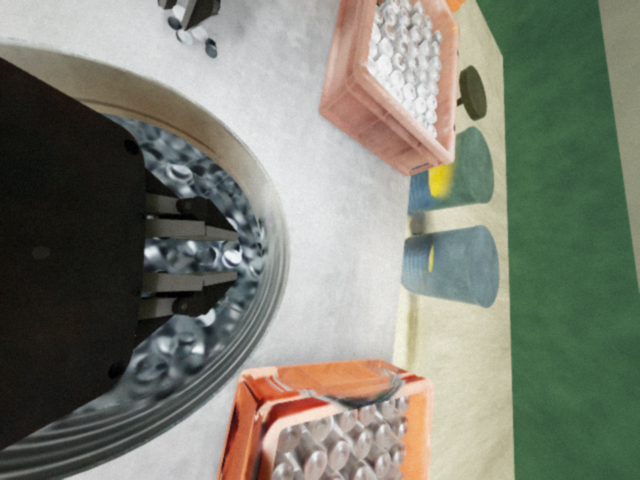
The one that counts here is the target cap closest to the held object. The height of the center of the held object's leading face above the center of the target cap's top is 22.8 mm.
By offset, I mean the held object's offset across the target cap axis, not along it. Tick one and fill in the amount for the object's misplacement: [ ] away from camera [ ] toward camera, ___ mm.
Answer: Away from camera, 6 mm

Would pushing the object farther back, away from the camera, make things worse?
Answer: Yes
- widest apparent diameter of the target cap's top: 20 px
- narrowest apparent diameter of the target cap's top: 11 px
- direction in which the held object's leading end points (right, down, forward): [-0.62, 0.14, 0.77]
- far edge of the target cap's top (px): [184, 30]
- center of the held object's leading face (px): [181, 14]
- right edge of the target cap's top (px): [192, 40]
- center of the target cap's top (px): [184, 36]
